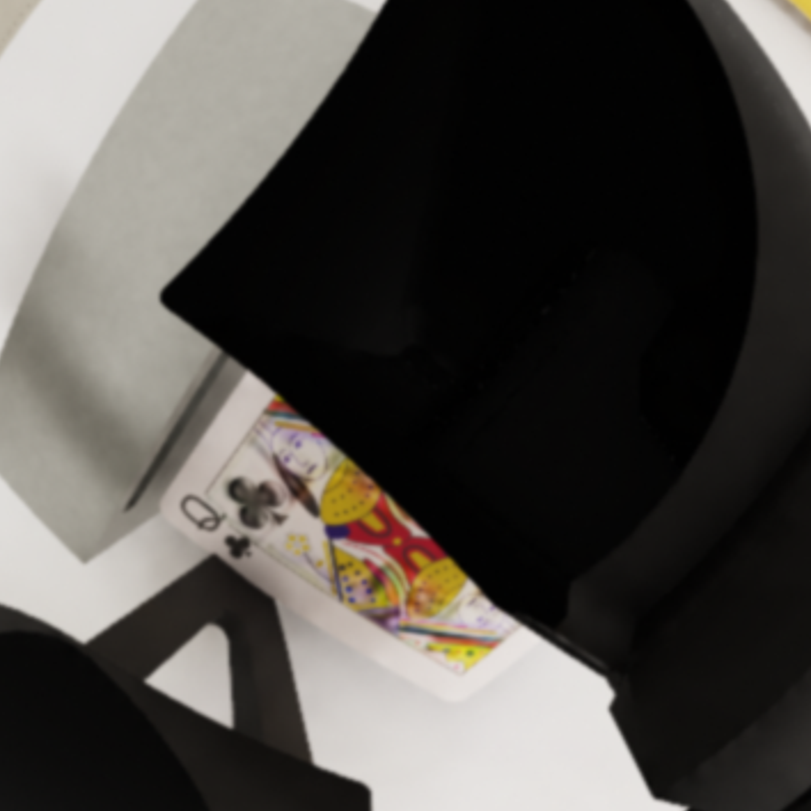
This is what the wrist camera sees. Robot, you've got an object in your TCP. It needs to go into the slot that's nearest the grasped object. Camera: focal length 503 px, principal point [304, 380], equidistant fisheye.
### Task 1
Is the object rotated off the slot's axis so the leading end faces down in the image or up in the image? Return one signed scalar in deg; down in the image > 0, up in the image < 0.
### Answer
1.9
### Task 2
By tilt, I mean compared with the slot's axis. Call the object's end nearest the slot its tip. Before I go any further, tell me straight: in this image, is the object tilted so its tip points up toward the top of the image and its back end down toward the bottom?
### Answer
No
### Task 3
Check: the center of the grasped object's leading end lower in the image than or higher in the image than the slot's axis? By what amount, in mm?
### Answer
Lower, 0.3 mm
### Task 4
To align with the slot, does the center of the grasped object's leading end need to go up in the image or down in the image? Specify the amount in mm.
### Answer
Up, 0.3 mm
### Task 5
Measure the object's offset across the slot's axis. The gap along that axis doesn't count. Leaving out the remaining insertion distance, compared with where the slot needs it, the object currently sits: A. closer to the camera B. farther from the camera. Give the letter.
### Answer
B
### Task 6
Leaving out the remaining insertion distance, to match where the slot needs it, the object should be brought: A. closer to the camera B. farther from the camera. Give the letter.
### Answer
A
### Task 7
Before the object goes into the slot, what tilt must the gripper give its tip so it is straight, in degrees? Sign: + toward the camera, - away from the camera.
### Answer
-6.7°
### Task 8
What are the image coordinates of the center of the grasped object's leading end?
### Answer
[220, 410]
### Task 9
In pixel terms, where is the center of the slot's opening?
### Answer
[201, 393]
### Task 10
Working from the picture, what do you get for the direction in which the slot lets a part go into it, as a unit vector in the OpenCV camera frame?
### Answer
[-0.79, -0.60, 0.13]
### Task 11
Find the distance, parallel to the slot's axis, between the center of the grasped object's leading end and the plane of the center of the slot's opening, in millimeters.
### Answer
3.5 mm
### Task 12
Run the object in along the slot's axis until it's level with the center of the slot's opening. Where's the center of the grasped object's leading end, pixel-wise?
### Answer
[206, 399]
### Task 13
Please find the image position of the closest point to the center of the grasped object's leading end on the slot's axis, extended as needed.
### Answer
[216, 405]
